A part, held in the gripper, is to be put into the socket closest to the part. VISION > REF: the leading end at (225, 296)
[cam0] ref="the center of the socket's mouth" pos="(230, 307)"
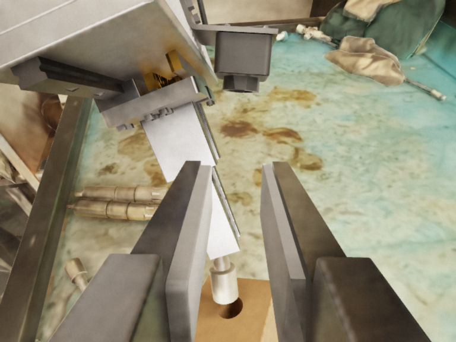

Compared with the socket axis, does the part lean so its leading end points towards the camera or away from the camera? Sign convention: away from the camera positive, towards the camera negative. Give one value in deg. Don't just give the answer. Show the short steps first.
If it were straight, the part would be seen about 45° from end-on
It's seen about 56° from end-on
Its back end leans 56 - 45 = 11° away from the camera, so its leading end points towards the camera
So: -11
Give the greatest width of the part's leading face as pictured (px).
26
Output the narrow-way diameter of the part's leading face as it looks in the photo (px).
16
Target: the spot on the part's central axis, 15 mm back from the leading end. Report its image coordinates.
(222, 271)
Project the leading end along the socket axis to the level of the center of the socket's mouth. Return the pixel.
(229, 307)
